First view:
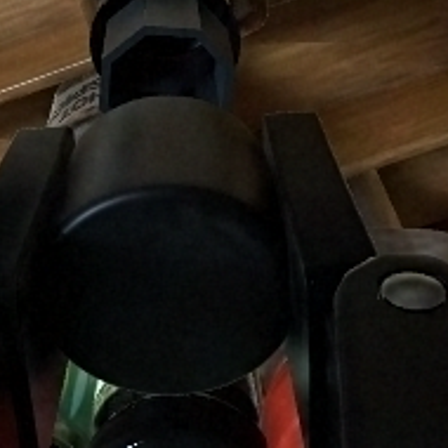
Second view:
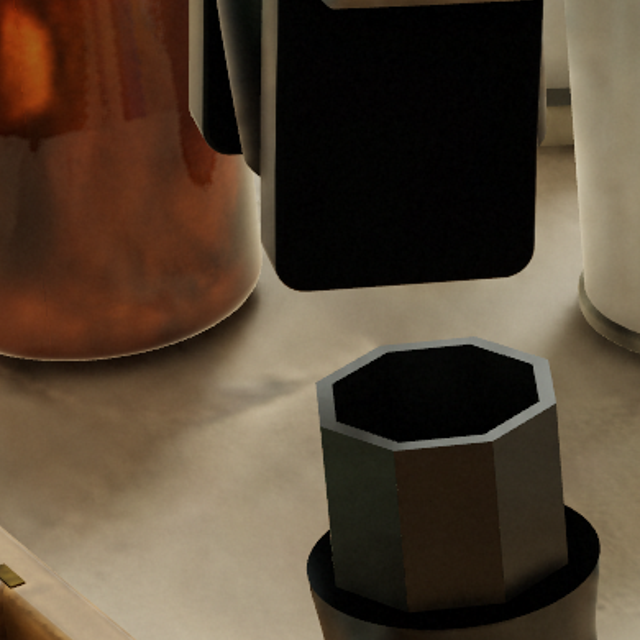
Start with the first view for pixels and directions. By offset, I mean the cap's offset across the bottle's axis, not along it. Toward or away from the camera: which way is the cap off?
Away from the camera
